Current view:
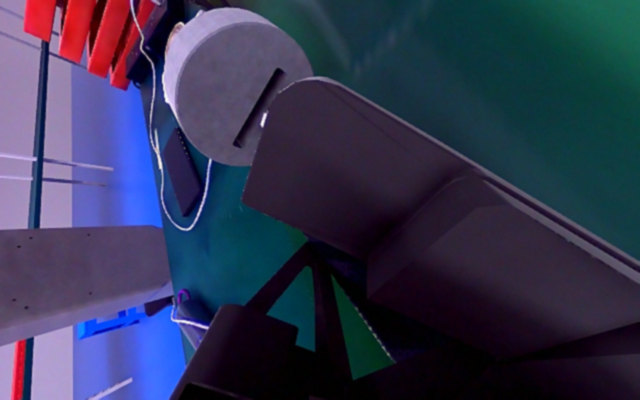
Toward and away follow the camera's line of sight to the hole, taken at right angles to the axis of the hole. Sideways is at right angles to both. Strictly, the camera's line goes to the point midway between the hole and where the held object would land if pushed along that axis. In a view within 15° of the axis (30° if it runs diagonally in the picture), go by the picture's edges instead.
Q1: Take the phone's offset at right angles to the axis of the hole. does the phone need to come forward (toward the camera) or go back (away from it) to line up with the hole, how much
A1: forward, 5 mm

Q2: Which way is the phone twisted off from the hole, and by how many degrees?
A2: Counterclockwise, 15°
